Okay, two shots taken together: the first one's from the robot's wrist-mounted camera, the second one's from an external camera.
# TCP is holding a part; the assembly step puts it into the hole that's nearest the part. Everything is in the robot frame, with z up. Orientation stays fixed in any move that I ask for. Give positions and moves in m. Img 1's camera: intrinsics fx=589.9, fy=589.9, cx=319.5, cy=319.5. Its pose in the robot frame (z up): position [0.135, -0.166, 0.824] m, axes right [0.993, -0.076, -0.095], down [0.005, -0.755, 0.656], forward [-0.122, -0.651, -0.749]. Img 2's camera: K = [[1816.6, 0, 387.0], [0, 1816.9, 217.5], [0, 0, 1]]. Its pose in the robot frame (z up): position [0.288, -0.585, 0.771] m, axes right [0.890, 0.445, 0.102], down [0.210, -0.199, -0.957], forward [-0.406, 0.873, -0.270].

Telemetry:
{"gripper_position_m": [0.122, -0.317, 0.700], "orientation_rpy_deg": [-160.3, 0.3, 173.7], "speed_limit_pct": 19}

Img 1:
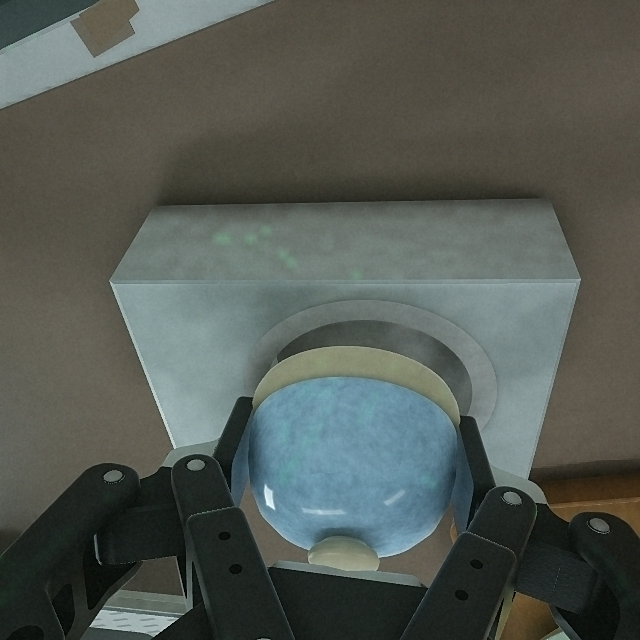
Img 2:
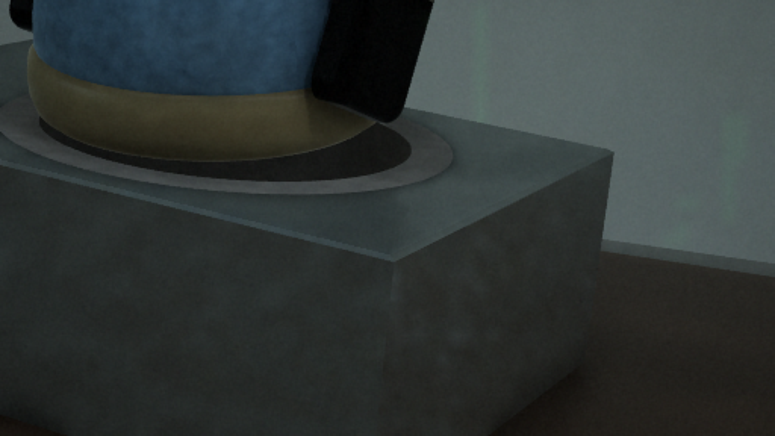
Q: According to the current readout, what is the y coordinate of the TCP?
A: -0.317 m
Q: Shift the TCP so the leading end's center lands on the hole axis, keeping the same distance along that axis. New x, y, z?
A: [0.126, -0.317, 0.700]
